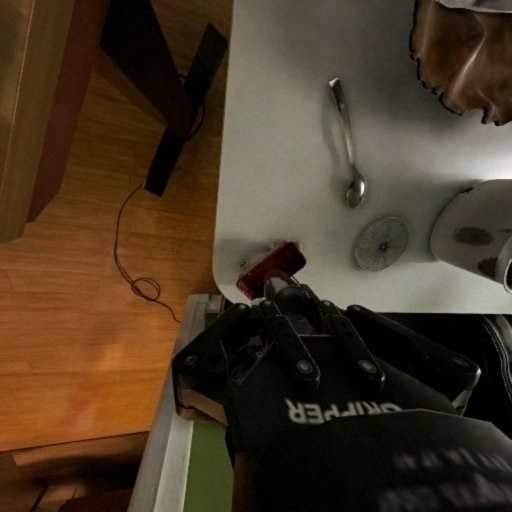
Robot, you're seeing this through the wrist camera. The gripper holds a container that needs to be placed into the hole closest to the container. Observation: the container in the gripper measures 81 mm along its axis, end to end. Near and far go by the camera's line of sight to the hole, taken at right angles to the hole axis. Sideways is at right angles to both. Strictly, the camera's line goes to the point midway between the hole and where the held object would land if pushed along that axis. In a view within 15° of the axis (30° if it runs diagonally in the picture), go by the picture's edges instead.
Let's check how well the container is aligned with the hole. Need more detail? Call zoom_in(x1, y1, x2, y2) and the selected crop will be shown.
zoom_in(190, 170, 380, 360)
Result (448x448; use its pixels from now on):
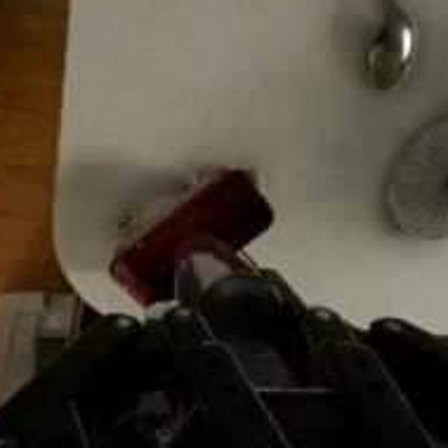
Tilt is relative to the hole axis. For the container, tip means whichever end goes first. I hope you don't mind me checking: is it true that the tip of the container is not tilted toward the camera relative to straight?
Yes
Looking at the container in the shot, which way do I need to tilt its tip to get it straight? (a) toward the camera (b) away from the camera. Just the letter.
a
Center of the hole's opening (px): [192, 244]
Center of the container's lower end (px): [201, 260]
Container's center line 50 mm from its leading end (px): [221, 288]
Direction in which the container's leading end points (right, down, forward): [-0.06, -0.09, 0.99]
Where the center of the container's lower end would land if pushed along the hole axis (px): [192, 244]
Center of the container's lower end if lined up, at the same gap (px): [201, 260]
